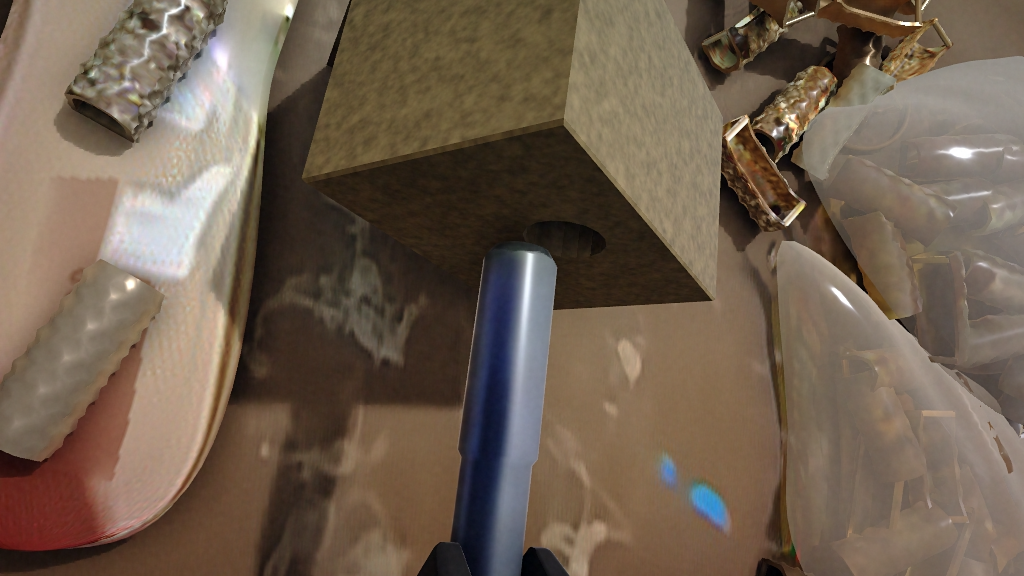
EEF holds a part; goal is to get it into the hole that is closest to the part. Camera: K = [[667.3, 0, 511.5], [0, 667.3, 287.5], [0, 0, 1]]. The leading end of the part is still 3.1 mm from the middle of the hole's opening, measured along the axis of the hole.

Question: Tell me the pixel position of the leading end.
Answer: [522, 249]
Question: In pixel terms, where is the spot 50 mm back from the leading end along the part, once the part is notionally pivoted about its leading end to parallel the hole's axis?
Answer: [475, 559]
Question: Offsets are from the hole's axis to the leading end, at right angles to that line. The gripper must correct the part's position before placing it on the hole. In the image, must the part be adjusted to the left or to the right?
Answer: To the right
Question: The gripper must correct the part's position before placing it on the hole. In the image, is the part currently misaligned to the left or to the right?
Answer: To the left
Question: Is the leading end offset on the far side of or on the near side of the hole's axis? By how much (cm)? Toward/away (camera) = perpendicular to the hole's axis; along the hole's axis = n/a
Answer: Near side, 0.04 cm
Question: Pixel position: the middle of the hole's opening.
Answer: [564, 240]
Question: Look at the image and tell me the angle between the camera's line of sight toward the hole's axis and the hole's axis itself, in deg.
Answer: 66°
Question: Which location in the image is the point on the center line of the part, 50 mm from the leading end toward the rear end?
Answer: [485, 557]
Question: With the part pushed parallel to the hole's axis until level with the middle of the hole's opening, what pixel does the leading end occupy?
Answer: [524, 233]
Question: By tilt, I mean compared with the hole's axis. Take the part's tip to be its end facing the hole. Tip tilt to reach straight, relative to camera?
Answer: 6° away from the camera.
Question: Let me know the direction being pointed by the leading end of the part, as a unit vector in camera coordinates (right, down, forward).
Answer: [0.12, -0.96, 0.23]
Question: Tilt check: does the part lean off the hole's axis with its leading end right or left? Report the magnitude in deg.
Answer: Left, 1°
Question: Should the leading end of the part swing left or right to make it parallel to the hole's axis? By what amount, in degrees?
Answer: Right, 1°
